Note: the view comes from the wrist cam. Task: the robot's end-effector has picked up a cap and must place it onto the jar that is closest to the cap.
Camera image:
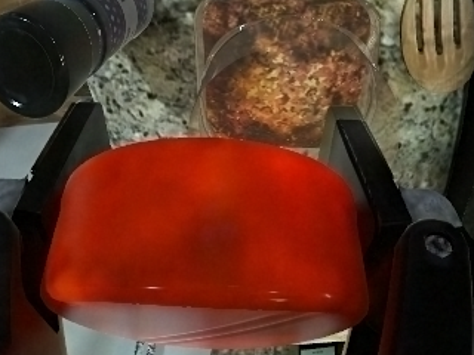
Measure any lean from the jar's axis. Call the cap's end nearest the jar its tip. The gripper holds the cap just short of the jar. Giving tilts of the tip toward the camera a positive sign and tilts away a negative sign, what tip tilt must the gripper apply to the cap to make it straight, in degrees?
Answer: -15°
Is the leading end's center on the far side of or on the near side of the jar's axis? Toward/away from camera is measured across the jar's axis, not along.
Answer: far side
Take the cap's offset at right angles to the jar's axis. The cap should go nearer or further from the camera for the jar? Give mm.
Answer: Nearer, 5.7 mm.
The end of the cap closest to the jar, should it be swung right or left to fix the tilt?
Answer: It should be swung right.
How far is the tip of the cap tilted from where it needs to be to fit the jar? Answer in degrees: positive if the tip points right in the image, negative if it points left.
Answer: -4°
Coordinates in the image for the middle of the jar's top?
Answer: (296, 150)
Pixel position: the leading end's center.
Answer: (207, 226)
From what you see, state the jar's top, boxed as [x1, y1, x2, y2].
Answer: [186, 44, 401, 224]
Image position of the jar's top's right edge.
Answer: (400, 147)
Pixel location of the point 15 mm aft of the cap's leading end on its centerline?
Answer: (204, 298)
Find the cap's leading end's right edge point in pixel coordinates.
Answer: (349, 218)
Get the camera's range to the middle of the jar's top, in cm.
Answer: 8.1 cm
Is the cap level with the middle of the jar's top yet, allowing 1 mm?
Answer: no
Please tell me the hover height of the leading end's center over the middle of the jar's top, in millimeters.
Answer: 18.8
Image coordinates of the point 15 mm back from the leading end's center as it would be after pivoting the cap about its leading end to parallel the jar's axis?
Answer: (196, 289)
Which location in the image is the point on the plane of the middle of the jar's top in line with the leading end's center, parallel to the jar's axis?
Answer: (218, 168)
